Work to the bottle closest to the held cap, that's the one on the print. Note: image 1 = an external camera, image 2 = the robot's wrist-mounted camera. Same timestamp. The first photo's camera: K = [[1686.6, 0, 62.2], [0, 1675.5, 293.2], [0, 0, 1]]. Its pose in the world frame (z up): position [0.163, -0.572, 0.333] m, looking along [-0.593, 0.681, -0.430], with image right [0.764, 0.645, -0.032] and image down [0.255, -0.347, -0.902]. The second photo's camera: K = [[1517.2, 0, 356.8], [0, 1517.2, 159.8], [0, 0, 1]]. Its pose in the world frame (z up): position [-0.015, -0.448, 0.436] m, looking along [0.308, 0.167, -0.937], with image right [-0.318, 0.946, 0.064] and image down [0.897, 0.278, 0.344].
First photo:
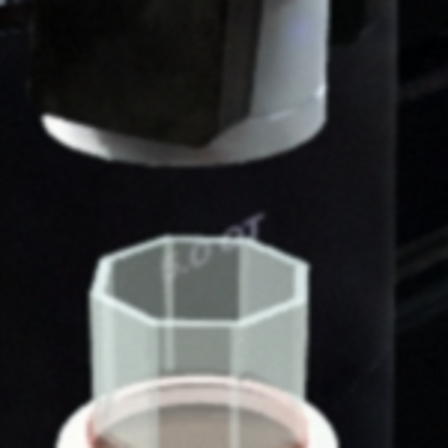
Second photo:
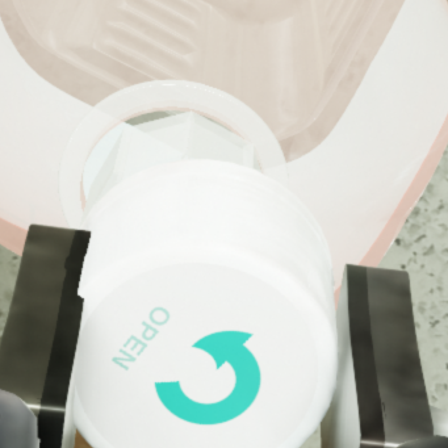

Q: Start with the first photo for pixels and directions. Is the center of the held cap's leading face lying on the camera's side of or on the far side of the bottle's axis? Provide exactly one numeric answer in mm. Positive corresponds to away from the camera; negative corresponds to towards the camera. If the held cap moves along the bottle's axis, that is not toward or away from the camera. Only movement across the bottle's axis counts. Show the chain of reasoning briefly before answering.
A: The first photo: leading end at (183, 116), bottle at (201, 278)
The second photo: leading end at (202, 276), bottle at (176, 245)
Let g be the gap along the axis, d the offset away from the first photo's camera, and s the offset to the right in the first photo
s ≈ -2.0 mm
In the first photo it looks 17.8 mm out along the axis: 0.91 g + 0.42 d = 17.8
In the second photo it looks 3.5 mm across the axis (right is positive): 0.9 d + 0.44 s = 3.5
Solving: g = 17.3 mm, d = 4.9 mm
Answer: 4.9
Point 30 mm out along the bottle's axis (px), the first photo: (202, 16)
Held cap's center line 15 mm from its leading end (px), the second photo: (197, 335)
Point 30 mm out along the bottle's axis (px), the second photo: (163, 352)
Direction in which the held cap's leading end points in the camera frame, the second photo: [-0.06, -0.36, 0.93]
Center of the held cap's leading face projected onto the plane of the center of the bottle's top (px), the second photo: (206, 220)
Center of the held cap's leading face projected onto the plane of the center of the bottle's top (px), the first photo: (183, 260)
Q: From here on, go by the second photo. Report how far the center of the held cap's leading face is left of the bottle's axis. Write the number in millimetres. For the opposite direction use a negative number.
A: -3.6
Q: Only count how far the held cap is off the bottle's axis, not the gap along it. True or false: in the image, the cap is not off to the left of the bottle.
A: True
